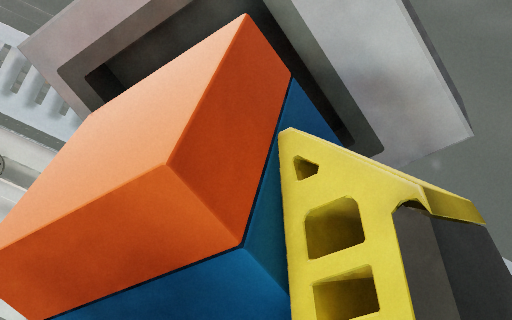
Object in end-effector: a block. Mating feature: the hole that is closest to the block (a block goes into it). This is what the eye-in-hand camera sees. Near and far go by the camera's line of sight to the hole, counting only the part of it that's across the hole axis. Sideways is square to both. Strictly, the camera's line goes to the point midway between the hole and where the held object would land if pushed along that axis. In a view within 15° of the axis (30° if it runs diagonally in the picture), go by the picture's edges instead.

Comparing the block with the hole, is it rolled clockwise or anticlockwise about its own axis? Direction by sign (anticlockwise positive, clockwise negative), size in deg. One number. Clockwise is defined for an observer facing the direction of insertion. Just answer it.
1
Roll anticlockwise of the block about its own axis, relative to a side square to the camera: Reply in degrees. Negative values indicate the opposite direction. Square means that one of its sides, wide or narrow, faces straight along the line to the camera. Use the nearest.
-34
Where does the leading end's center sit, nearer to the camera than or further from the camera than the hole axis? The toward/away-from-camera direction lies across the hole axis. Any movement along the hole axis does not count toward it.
Further
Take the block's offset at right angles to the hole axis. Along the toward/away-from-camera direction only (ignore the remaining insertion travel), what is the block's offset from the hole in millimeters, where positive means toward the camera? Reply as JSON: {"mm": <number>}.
{"mm": -2.5}
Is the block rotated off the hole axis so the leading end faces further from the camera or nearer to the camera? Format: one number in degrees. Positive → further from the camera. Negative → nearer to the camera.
-5
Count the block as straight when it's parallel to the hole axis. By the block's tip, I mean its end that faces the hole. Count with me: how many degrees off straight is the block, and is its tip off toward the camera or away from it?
5 degrees, toward the camera.
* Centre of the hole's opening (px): [218, 109]
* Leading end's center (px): [227, 148]
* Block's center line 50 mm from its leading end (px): [167, 297]
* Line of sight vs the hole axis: 31 degrees
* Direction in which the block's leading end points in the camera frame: [0.19, -0.60, 0.77]
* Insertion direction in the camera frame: [0.17, -0.54, 0.82]
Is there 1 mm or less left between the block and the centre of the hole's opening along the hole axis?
No
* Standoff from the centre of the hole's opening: 12.0 mm
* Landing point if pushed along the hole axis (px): [236, 126]
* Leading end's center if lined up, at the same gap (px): [208, 130]
